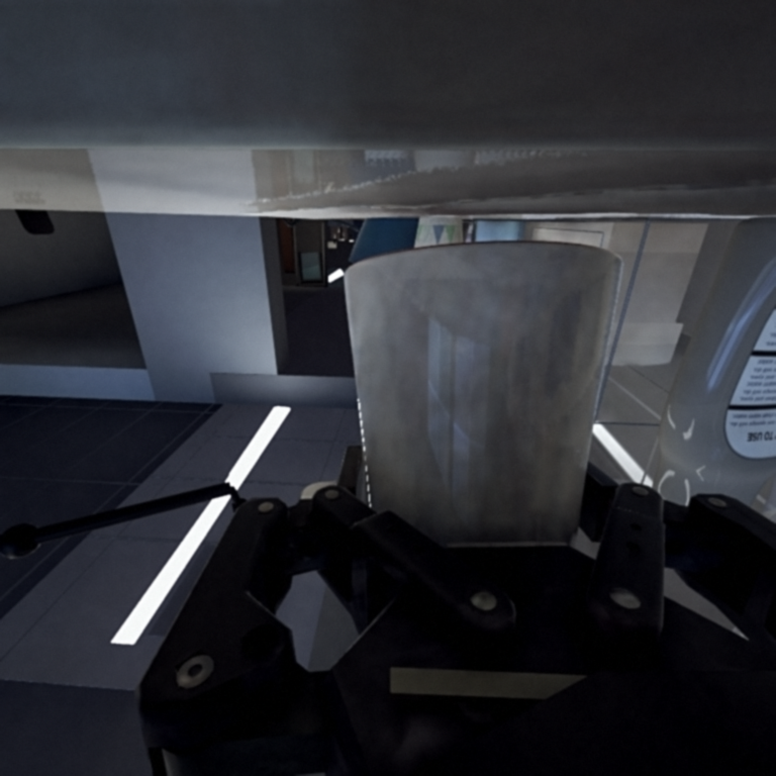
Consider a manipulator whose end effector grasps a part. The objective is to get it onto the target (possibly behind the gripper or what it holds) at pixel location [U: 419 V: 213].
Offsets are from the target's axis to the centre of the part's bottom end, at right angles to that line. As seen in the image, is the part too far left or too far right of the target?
Too far right
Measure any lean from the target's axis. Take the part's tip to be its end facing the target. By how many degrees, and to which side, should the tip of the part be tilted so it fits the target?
4° to the right
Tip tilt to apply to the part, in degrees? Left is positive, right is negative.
-4°
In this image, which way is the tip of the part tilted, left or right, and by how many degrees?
Left, 4 degrees
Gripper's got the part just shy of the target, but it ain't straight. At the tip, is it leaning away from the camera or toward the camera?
Away
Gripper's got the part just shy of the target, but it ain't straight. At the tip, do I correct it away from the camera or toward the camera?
Toward
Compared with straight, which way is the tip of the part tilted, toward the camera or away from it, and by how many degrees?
Away from the camera, 16°
